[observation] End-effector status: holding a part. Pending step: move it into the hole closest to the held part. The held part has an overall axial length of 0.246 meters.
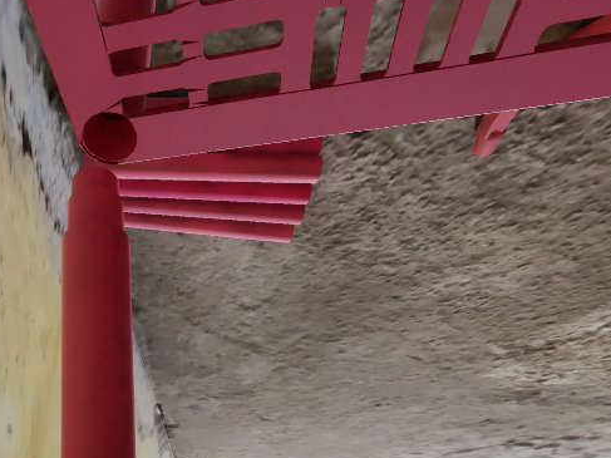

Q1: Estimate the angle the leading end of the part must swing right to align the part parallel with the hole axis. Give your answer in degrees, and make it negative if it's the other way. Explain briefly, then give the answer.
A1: Leading end at (95, 185)
50 mm back along its center line: (96, 307)
If it were straight, that would be at (80, 300)
The difference has a component of 17.5 px right
At about 2.89 px/mm, that's 17.5 / 2.89 = 6.1 mm
Its rear end leans asin(6.1 / 50) = 7° that way, so its leading end points left
=> 7
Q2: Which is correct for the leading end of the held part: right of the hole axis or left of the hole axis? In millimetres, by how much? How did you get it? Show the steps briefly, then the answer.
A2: Leading end at (95, 185), hole at (109, 137)
Gap along the axis ≈ 23.4 mm
Pushed straight in, it lands at (101, 137)
Its miss has a component of 8.3 px left
Scale that way ≈ 2.6 px/mm
Offset = 8.3 / 2.6 = 3.2 mm
=> Left, 3.2 mm
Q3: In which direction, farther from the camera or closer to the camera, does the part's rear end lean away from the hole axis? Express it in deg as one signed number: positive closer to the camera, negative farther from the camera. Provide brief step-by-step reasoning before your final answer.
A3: If it were straight, the part would be seen about 46° from end-on
It's seen about 50° from end-on
Its rear end leans 50 - 46 = 4° farther from the camera, so its leading end points closer to the camera
=> -4
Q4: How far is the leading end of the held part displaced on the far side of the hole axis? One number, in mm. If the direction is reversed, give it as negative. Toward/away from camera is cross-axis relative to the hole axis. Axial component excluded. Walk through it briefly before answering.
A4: Leading end at (95, 185), hole at (109, 137)
Gap along the axis ≈ 23.4 mm
Pushed straight in, it lands at (101, 137)
Its miss has a component of 1.4 px farther from the camera
Scale that way ≈ 2.26 px/mm
Offset = 1.4 / 2.26 = 0.6 mm
=> 0.6
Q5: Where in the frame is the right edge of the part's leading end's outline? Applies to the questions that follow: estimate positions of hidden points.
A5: (119, 187)
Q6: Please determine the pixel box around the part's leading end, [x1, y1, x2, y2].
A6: [71, 166, 119, 201]
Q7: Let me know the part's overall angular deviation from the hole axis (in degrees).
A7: 8°
